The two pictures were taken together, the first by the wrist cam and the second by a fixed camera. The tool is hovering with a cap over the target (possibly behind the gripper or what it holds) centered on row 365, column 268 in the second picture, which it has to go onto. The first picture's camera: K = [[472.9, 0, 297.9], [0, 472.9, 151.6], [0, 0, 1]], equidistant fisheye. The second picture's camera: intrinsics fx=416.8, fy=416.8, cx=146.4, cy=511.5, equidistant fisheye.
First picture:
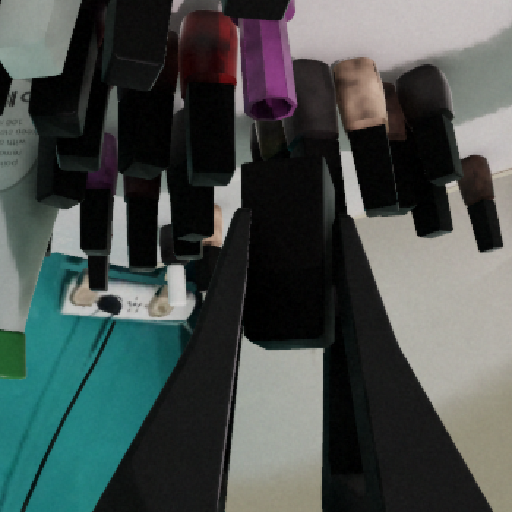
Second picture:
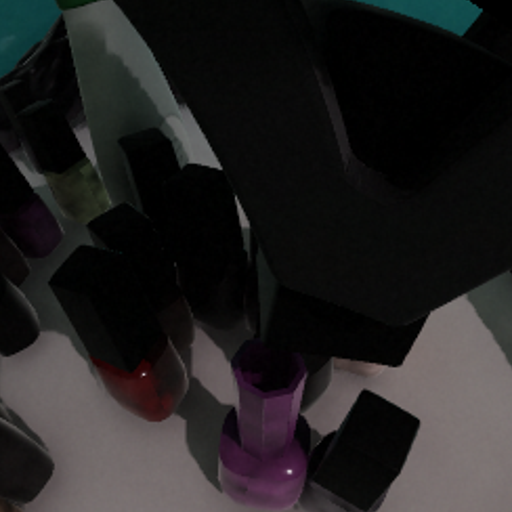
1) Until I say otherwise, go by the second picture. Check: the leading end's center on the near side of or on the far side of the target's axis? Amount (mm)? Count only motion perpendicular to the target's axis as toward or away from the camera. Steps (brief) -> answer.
The second picture: leading end at (327, 303), target at (268, 365)
The first picture: leading end at (289, 178), target at (270, 109)
Let g be the gap along the axis, d the offset away from the second picture's camera, and s the offset to the right in the second picture
s ≈ 8.6 mm
In the second picture it looks 9.6 mm out along the axis: 0.53 g + 0.85 d - 0.08 s = 9.6
In the first picture it looks 17.3 mm out along the axis: 0.86 g + 0.03 d - 0.5 s = 17.3
Solving: g = 25.2 mm, d = -3.6 mm
=> near side, 3.6 mm
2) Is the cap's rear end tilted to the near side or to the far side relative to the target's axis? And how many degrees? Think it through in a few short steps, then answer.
Leading end at (327, 303)
20 mm back along its center line: (366, 184)
If it were straight, that would be at (344, 187)
The difference has a component of 9.3 px to the far side
At about 4.86 px/mm, that's 9.3 / 4.86 = 1.9 mm
Its rear end leans asin(1.9 / 20) = 5° that way, so its leading end points to the near side
=> far side, 5°
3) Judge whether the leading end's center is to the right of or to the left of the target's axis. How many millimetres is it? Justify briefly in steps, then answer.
Leading end at (327, 303), target at (268, 365)
Gap along the axis ≈ 25.1 mm
Pushed straight on, it lands at (310, 387)
Its miss has a component of 44.2 px right
Scale that way ≈ 5.13 px/mm
Offset = 44.2 / 5.13 = 8.6 mm
=> right, 8.6 mm
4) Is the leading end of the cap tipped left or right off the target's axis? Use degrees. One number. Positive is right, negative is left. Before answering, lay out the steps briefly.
Leading end at (327, 303)
20 mm back along its center line: (366, 184)
If it were straight, that would be at (344, 187)
The difference has a component of 23.0 px right
At about 9.43 px/mm, that's 23.0 / 9.43 = 2.4 mm
Its rear end leans asin(2.4 / 20) = 7° that way, so its leading end points left
=> -7
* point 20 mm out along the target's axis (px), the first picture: (277, 174)
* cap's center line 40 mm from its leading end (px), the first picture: (291, 344)
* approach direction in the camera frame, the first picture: [-0.12, -0.90, 0.42]
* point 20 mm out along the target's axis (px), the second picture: (269, 299)
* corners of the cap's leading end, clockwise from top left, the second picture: (255, 251), (377, 270), (404, 369), (261, 348)
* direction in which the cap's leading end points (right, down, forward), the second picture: [0.10, 0.27, 0.96]
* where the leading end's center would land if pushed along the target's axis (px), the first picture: (279, 91)
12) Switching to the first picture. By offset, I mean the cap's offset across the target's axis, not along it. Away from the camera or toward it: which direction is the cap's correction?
Away from the camera.
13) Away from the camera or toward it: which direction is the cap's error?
Toward the camera.
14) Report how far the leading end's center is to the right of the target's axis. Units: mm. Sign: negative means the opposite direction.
3.1
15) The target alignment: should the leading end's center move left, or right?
left
